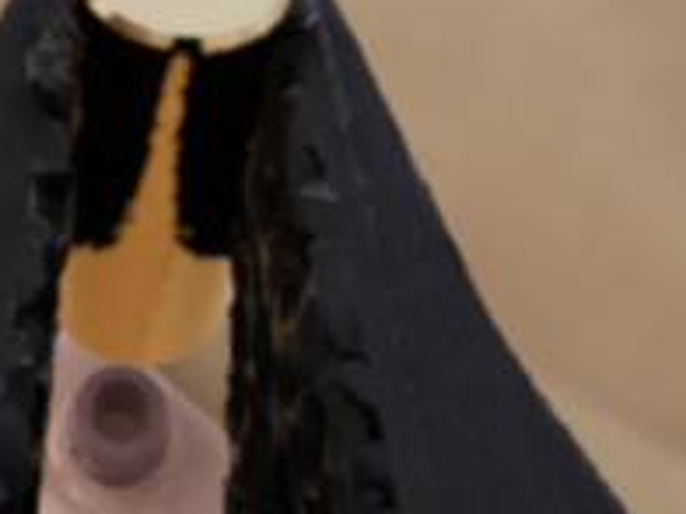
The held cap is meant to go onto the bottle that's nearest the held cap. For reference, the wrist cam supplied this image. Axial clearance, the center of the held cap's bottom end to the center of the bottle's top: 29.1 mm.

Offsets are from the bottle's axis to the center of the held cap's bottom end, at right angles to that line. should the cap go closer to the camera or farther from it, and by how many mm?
closer to the camera, 0.8 mm
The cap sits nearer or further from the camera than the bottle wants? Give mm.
Further, 0.8 mm.
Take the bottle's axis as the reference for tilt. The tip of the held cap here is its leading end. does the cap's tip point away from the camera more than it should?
no
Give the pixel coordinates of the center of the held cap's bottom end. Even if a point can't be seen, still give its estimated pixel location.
(137, 281)
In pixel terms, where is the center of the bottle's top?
(120, 411)
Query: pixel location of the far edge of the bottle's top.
(127, 364)
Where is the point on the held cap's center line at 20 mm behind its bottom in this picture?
(157, 144)
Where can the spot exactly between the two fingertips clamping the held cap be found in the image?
(168, 2)
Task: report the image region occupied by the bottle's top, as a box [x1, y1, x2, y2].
[72, 363, 169, 460]
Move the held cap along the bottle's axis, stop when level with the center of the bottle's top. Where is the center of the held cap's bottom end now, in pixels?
(120, 403)
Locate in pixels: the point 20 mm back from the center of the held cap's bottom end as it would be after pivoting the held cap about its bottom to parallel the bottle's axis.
(153, 164)
